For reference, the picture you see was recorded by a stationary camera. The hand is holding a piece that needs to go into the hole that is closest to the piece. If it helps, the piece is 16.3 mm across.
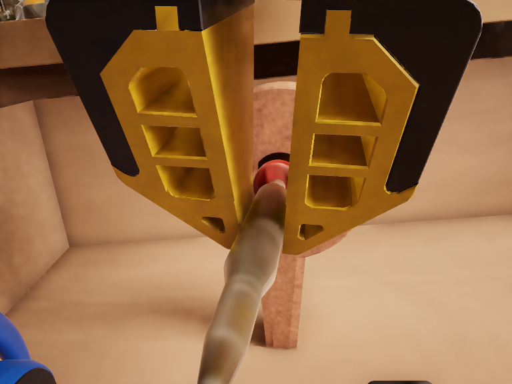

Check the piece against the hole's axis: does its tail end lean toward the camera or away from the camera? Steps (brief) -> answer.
Leading end at [278, 182]
50 mm back along its center line: [261, 234]
If it were straight, that would be at [260, 247]
The difference has a component of 12.3 px toward the camera
At about 3.76 px/mm, that's 12.3 / 3.76 = 3.3 mm
Its tail end leans asin(3.3 / 50) = 4° that way, so its leading end points away from the camera
So: Toward
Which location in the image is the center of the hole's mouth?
[280, 179]
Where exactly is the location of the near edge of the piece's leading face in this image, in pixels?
[284, 159]
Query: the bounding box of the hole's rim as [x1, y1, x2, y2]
[252, 152, 308, 205]
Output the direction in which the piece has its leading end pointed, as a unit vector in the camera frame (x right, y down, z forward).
[0.13, -0.27, 0.95]
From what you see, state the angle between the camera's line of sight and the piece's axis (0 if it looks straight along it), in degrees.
15°
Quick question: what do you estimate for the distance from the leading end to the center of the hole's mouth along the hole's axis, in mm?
4.5 mm
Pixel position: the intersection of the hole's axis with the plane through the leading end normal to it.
[279, 183]
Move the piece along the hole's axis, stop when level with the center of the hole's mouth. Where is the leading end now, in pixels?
[279, 178]
